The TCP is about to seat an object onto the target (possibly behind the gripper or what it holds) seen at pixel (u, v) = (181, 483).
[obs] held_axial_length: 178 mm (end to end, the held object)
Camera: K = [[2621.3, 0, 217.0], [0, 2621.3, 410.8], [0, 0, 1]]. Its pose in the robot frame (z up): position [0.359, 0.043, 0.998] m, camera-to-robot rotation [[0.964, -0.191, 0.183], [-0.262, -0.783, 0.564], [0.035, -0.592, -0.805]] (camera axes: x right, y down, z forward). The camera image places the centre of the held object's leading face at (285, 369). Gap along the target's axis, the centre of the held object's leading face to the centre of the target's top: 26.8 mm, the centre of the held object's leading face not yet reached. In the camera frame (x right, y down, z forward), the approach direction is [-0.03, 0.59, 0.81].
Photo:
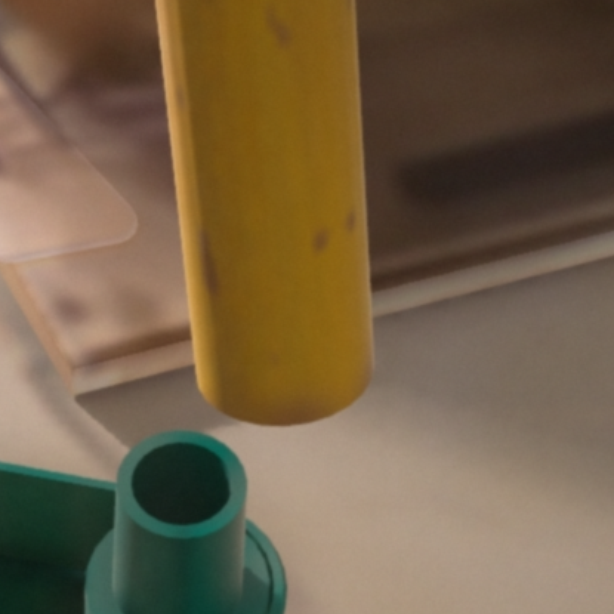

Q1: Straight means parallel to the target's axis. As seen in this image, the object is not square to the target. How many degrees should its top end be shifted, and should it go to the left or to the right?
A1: 7 degrees, to the right

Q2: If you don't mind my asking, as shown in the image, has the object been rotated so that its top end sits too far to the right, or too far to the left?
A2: Its top end sits 7° too far to the left.

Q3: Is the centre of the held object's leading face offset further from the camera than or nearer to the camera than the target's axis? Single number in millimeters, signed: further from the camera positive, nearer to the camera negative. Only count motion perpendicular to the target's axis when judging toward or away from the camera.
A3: -2.4

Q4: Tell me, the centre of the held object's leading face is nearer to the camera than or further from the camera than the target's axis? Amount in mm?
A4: nearer, 2.4 mm

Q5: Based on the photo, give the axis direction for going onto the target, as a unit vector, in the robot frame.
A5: [0.00, 0.00, -1.00]

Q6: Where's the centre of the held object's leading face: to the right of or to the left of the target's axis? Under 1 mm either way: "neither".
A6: right

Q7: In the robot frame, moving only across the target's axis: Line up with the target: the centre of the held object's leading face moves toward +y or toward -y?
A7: +y

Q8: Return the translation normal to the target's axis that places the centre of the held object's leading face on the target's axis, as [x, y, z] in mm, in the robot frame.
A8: [-9.6, 5.7, 0.0]

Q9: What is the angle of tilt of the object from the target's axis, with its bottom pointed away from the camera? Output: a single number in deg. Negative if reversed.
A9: -14

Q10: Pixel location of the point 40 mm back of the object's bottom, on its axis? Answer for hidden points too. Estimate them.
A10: (259, 57)

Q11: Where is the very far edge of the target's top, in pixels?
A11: (185, 430)

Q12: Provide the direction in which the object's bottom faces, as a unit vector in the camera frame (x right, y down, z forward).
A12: [0.08, 0.77, 0.63]

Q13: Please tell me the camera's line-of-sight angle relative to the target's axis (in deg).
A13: 35 deg

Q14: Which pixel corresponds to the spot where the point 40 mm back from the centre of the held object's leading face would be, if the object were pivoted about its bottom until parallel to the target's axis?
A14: (307, 120)

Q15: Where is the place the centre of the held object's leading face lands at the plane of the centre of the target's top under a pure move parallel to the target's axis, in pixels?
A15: (272, 506)
